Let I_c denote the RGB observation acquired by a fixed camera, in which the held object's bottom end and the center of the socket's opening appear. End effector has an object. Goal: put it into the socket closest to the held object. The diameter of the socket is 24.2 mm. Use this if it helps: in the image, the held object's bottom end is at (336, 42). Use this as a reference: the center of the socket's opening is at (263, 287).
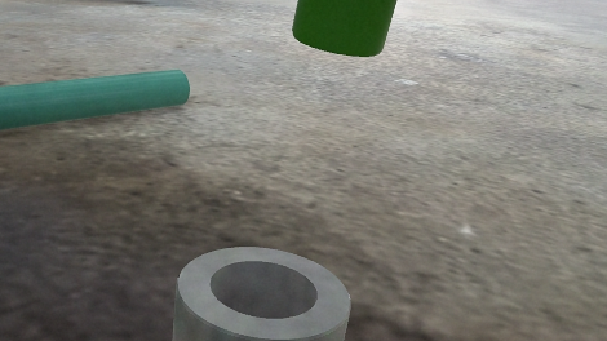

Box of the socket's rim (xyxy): [209, 261, 317, 318]
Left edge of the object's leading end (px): (290, 34)
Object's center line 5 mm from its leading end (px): (342, 19)
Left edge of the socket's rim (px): (210, 279)
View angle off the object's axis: 77°
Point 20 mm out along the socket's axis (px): (274, 206)
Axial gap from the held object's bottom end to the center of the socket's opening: 51 mm
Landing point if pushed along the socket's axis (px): (302, 250)
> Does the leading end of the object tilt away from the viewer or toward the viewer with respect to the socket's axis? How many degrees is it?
Away, 3°
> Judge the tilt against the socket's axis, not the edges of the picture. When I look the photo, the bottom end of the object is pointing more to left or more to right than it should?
left
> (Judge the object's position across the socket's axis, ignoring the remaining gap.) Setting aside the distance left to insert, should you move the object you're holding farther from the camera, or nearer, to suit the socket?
Nearer
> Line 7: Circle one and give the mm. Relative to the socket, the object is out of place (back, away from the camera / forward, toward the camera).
Back, away from the camera, 21 mm
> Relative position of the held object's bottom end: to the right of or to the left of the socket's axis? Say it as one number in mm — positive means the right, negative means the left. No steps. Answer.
8
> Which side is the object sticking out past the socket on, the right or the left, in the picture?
right
